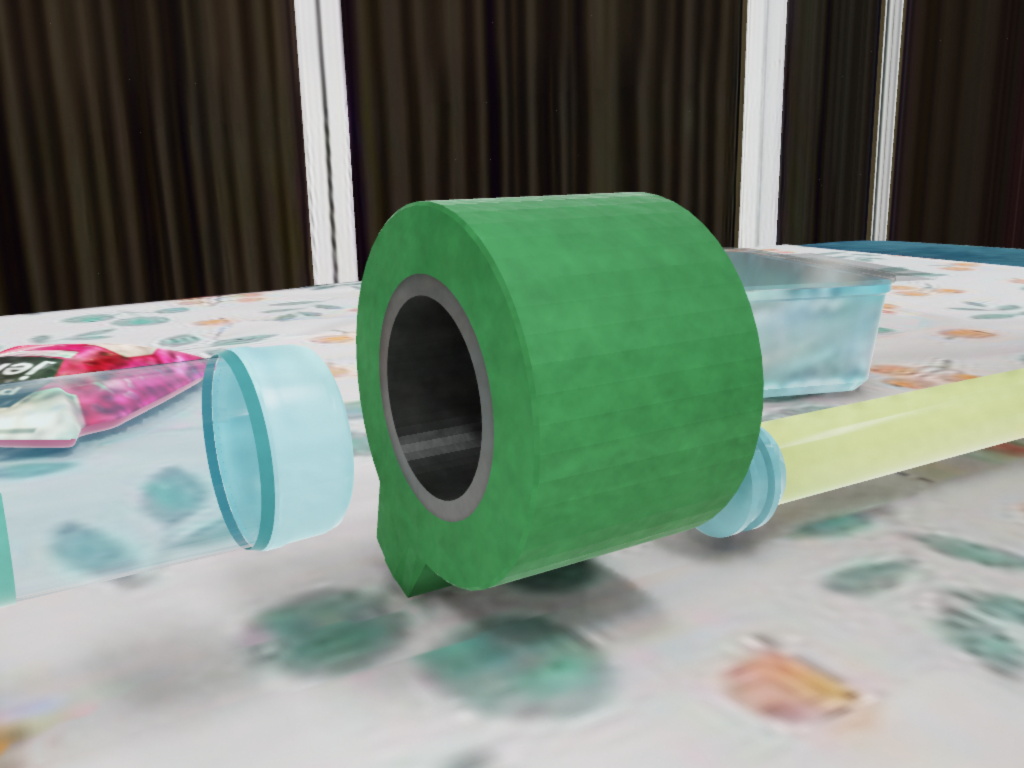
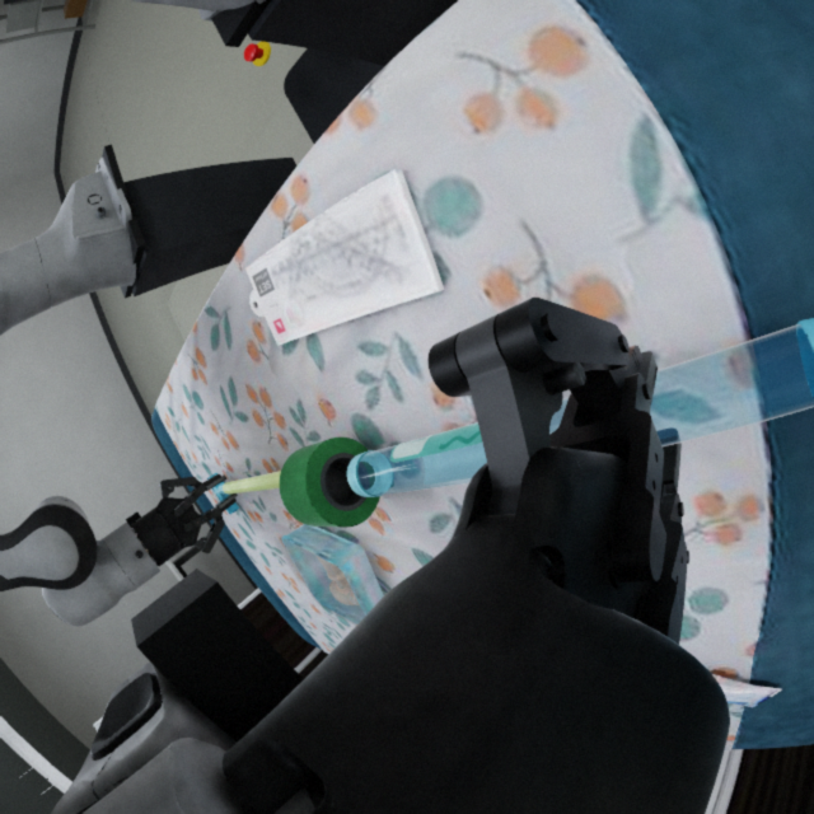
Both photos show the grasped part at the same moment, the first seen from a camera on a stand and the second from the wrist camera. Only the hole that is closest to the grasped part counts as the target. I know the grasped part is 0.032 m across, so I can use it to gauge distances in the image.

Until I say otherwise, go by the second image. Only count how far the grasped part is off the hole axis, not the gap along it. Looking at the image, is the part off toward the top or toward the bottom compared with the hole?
It's off toward the top of the image.
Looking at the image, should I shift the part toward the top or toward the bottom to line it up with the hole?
Shift it toward the bottom of the image.
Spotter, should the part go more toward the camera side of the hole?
Yes
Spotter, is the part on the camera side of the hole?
No
